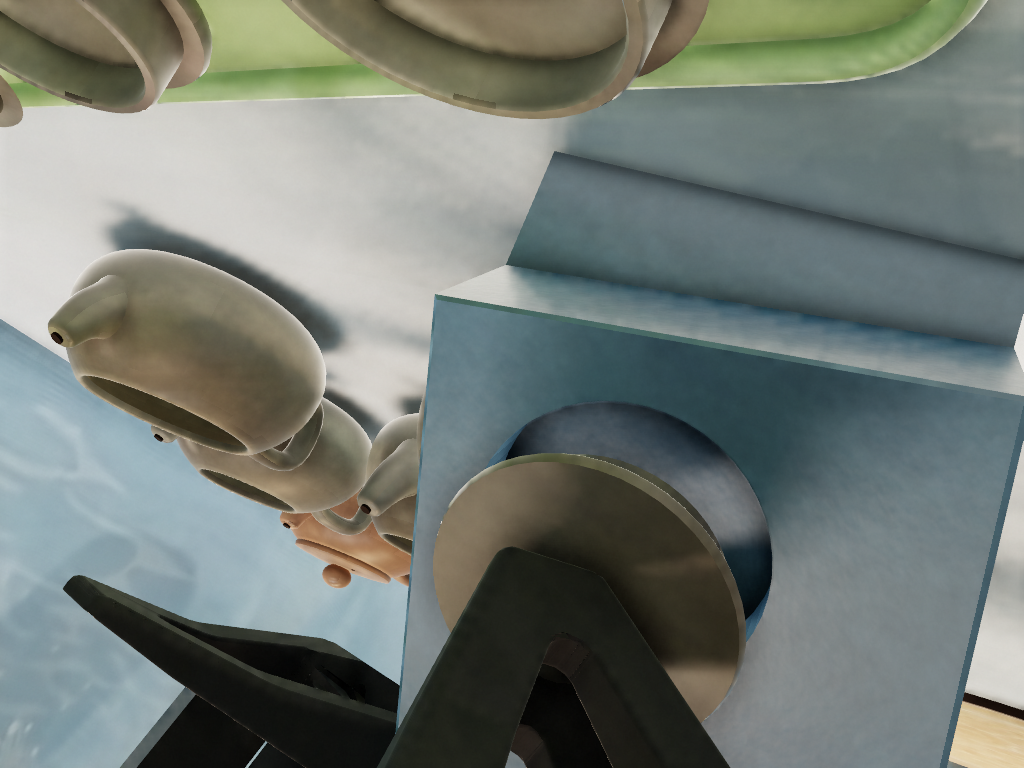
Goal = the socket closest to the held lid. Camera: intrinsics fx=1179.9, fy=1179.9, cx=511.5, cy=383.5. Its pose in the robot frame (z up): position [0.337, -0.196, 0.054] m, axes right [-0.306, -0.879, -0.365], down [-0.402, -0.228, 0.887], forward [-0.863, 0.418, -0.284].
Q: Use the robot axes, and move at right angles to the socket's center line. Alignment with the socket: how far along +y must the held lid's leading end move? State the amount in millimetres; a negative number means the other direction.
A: 0.5
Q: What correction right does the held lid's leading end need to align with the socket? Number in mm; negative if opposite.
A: -0.5
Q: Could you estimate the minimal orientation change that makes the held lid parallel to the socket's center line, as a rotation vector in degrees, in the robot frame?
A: [5, 11, -3]
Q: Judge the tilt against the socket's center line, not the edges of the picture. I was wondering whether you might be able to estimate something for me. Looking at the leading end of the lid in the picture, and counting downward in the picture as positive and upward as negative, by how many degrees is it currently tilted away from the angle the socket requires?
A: -11°
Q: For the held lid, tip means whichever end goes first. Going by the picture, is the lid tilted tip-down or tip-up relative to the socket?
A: tip-up
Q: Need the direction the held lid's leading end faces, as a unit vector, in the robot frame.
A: [-0.68, 0.06, -0.73]
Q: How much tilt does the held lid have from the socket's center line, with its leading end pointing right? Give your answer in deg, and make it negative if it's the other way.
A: 7
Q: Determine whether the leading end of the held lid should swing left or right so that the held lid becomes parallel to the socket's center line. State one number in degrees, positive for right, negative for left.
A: -7
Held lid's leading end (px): (606, 568)
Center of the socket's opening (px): (614, 551)
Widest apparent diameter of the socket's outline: 314 px
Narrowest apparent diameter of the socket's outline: 281 px
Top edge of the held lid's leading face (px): (599, 453)
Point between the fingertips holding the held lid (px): (534, 603)
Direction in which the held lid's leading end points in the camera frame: [0.42, -0.39, 0.82]
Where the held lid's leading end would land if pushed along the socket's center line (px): (617, 551)
